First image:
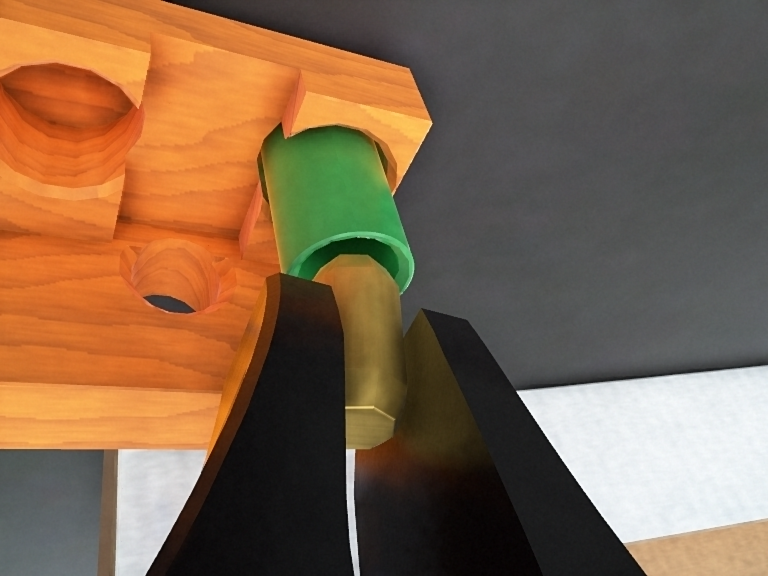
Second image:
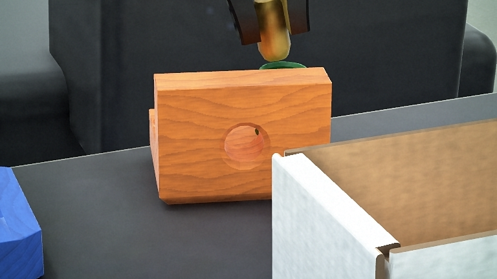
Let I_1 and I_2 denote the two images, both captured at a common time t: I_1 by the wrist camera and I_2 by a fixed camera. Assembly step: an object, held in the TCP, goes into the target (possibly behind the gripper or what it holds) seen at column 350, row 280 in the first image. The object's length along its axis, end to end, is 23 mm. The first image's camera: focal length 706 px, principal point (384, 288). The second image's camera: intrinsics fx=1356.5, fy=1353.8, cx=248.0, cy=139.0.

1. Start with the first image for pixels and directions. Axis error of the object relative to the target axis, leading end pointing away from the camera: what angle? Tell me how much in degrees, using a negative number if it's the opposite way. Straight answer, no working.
+6.2
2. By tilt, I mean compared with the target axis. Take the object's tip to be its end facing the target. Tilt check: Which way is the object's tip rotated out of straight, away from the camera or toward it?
The tip is rotated 6.2° away from the camera.
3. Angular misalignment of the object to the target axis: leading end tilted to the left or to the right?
right
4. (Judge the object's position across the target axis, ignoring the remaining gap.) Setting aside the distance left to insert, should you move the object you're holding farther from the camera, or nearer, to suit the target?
Farther
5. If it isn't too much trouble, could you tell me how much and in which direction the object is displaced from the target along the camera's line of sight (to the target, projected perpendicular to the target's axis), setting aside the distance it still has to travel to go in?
5 mm toward the camera
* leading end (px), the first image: (352, 276)
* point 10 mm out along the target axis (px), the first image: (364, 339)
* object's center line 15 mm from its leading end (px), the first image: (355, 369)
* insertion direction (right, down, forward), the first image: [-0.22, -0.75, 0.62]
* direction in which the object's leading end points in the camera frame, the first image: [-0.05, -0.71, 0.70]
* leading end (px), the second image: (276, 57)
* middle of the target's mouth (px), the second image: (283, 69)
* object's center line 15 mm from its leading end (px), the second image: (269, 19)
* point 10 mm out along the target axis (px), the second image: (284, 43)
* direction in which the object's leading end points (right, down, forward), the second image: [0.18, 0.90, 0.40]
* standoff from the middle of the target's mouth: 3 mm
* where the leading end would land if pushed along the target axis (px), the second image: (276, 66)
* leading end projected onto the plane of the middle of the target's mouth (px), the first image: (348, 257)
